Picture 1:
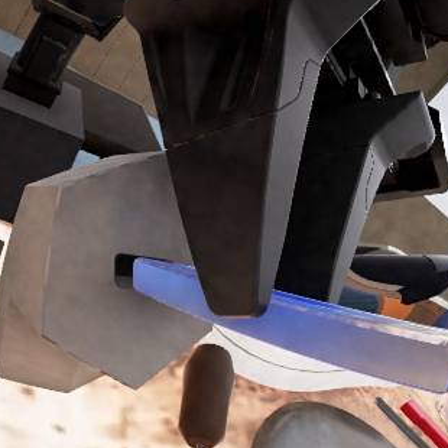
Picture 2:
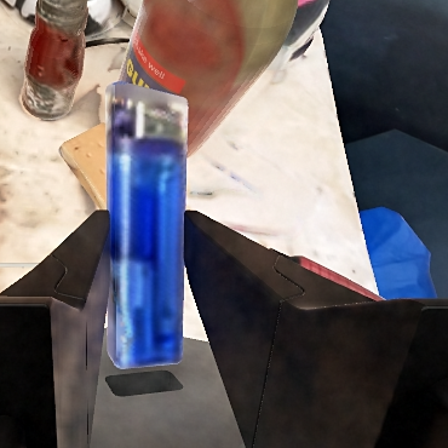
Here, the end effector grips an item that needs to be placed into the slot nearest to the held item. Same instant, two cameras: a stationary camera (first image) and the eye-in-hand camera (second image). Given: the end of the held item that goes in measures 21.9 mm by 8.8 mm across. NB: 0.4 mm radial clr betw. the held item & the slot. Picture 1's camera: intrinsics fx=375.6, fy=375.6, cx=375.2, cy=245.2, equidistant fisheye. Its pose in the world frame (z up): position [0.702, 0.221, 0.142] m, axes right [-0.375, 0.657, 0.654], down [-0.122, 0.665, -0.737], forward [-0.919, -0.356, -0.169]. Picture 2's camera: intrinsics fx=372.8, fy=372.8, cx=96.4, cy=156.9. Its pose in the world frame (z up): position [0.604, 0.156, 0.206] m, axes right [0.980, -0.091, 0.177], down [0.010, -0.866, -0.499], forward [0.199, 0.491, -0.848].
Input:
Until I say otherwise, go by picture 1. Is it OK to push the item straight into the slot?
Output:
Not yet. Roll the item 2° counterclockwise, as seen from its back end. Then push it straight in.
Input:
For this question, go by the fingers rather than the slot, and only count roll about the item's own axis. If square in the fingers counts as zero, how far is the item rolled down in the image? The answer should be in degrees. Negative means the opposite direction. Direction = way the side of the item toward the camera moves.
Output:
9
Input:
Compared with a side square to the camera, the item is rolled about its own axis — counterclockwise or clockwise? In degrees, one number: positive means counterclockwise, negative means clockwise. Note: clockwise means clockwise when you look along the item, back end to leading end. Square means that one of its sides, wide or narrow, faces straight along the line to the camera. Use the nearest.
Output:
9
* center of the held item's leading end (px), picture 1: (160, 277)
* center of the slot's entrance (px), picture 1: (146, 273)
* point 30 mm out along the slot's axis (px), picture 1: (214, 296)
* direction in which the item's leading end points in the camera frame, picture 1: [-0.92, -0.14, 0.37]
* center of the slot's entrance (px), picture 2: (143, 382)
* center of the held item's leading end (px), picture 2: (144, 360)
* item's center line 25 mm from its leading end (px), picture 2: (144, 279)
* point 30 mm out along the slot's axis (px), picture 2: (147, 286)
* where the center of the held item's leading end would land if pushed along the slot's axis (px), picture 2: (143, 383)
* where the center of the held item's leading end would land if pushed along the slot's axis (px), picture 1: (147, 272)
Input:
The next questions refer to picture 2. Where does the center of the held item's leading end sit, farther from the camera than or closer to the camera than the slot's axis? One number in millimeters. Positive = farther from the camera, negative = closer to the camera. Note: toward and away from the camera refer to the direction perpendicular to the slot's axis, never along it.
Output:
-0.5
